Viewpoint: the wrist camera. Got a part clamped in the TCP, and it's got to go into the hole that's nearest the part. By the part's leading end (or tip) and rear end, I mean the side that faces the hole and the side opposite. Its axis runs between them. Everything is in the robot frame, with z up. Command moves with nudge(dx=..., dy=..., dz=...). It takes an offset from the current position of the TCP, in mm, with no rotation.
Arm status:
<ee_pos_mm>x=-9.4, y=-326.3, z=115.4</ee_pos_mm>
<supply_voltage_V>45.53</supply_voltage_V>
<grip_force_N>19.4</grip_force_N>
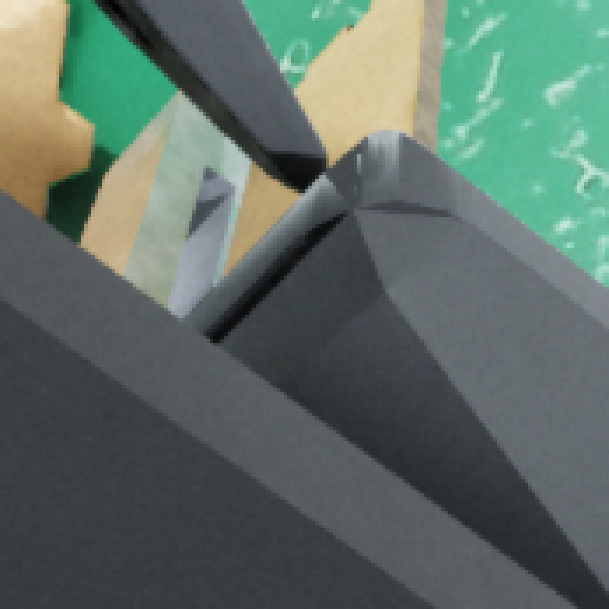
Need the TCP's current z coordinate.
115.4
